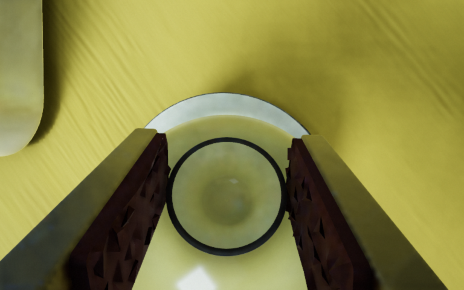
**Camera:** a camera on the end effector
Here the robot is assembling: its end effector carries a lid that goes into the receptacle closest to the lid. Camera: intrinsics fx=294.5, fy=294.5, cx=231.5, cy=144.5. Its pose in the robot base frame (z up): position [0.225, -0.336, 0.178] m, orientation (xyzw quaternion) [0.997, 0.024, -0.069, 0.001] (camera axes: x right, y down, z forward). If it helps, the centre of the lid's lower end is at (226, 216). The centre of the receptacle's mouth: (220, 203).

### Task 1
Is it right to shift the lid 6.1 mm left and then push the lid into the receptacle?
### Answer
No. Swing the lid's rear end 8 degrees left and 24 degrees down in the image, pivoting on its leading end. Then make that move, and push it straight in.
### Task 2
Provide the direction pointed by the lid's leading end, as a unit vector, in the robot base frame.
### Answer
[-0.13, -0.42, -0.90]
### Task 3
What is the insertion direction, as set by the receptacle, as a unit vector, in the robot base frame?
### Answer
[0.00, 0.00, -1.00]
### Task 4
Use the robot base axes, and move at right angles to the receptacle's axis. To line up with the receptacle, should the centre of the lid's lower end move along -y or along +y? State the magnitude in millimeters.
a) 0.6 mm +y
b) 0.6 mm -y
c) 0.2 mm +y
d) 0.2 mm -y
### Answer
b
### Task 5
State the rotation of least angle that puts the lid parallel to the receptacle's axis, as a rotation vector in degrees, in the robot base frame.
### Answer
[25, -8, 0]
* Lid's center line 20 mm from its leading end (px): (226, 202)
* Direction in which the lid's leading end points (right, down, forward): [-0.02, 0.41, 0.91]
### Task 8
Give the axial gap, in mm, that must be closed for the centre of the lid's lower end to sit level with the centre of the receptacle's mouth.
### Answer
Unclear from nearly end-on: probably 19 to 32 mm. A look from the side would settle it.
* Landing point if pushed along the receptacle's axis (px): (235, 203)
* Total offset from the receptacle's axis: 6.1 mm
